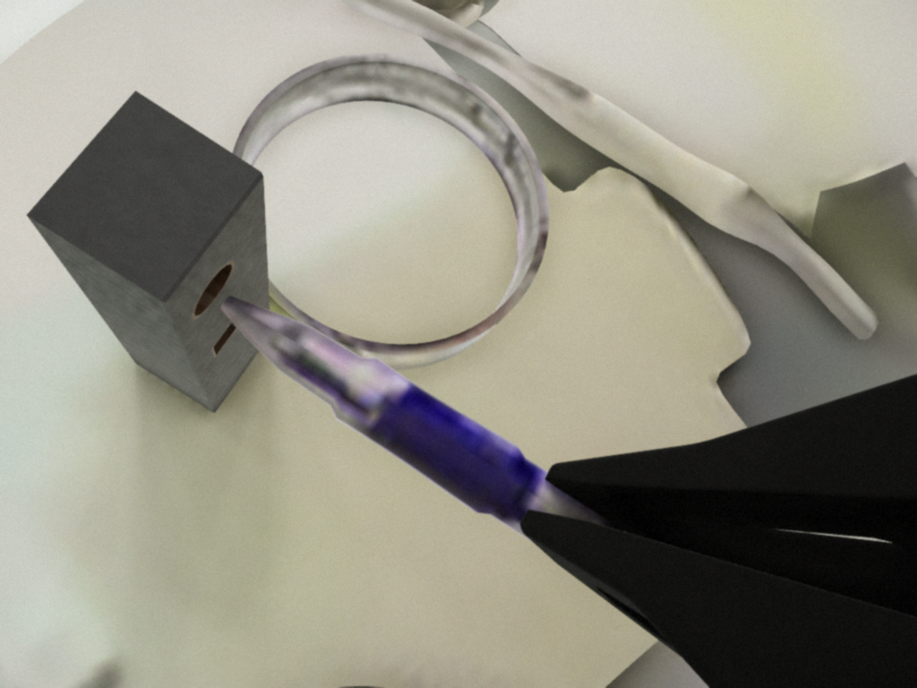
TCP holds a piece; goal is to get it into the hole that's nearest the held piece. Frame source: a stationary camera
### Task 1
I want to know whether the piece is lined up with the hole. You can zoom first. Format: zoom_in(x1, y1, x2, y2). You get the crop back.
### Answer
zoom_in(170, 230, 420, 480)
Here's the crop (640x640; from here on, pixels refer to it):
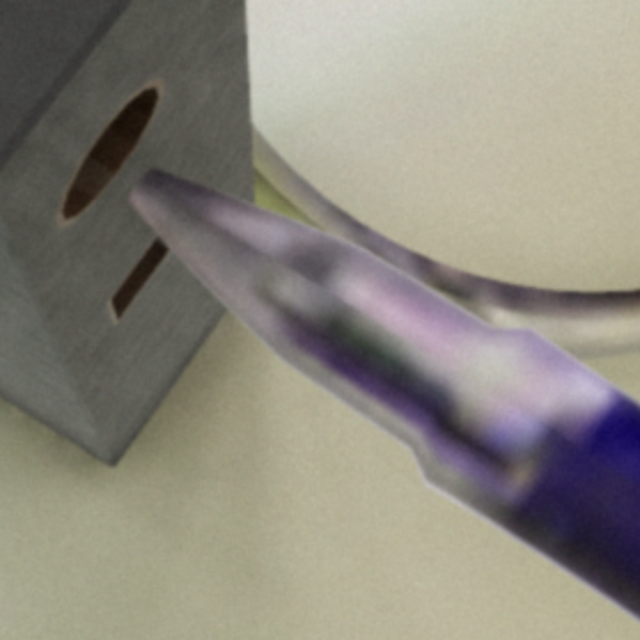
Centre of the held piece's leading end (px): [140, 185]
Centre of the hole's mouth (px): [111, 153]
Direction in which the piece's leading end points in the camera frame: [-0.84, -0.54, -0.04]
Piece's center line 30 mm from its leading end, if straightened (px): [527, 433]
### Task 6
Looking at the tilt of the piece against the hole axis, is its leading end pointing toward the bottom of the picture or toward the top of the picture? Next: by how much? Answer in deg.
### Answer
Up, 0.1°
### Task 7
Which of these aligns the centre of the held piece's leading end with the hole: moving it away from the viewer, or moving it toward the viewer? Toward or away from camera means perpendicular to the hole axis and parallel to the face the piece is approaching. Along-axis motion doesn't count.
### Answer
Toward
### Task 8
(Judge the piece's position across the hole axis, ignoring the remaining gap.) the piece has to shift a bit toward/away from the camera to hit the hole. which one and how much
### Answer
toward, 3.1 mm
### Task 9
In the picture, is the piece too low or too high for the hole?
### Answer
It's too low in the picture.
